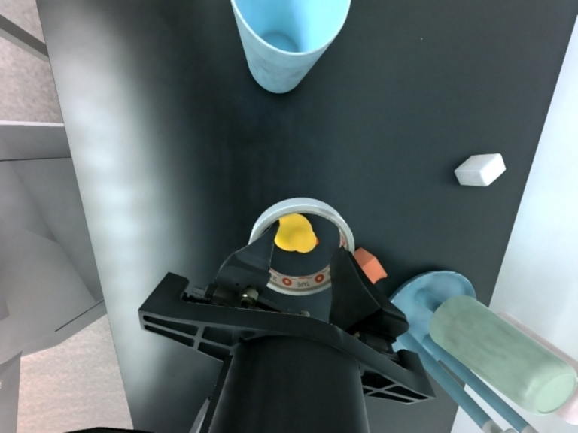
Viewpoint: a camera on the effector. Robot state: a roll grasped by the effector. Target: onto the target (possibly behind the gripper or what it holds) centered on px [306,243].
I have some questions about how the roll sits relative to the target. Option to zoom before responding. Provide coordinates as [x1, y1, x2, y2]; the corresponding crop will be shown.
[230, 150, 390, 310]
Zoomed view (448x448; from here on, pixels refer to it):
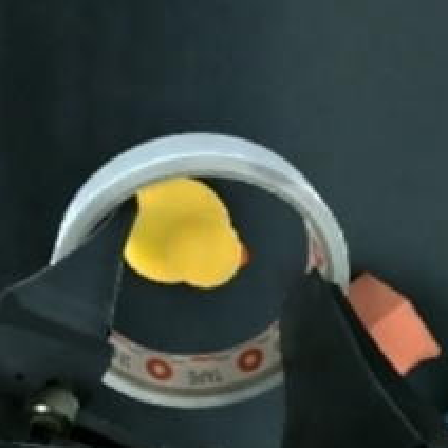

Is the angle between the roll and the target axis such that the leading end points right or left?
right

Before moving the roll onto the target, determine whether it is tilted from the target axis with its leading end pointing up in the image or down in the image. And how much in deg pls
up, 11°

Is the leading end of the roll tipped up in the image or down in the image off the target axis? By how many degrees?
up, 11°

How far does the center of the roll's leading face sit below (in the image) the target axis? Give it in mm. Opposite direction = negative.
-7.0

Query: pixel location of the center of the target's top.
[214, 262]

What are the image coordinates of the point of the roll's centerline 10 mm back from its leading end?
[197, 280]

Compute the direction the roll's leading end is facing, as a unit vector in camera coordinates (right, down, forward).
[-0.04, -0.40, 0.92]

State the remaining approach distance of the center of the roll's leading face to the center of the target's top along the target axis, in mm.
17.2 mm

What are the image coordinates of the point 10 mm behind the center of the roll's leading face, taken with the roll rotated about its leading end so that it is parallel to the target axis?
[202, 275]

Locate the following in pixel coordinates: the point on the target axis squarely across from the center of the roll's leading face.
[228, 280]

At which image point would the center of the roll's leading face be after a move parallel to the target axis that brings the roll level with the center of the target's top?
[183, 246]

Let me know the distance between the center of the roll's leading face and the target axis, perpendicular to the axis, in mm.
13.7 mm
